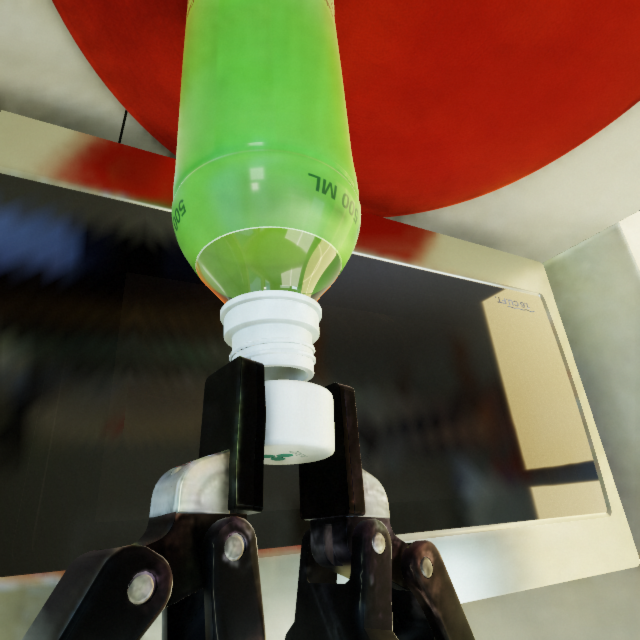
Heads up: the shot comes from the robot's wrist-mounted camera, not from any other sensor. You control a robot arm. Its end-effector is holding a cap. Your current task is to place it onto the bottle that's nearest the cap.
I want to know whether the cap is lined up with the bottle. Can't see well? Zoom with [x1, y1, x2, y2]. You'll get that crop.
[200, 300, 390, 490]
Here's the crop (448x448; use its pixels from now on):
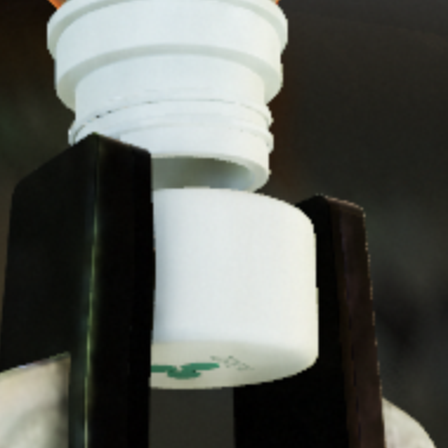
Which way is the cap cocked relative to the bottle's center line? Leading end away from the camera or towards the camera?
away
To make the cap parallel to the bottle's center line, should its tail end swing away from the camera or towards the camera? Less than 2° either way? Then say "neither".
away
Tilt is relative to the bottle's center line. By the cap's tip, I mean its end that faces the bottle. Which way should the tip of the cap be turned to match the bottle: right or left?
Left
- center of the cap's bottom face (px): (195, 226)
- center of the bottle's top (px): (173, 183)
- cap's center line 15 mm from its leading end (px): (194, 347)
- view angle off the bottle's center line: 72.9°
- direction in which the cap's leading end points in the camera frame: [-0.03, -0.88, 0.47]
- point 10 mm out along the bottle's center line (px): (175, 260)
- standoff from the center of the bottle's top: 5.9 mm
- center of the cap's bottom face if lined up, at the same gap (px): (174, 228)
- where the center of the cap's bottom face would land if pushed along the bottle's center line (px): (193, 181)
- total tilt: 4.6°
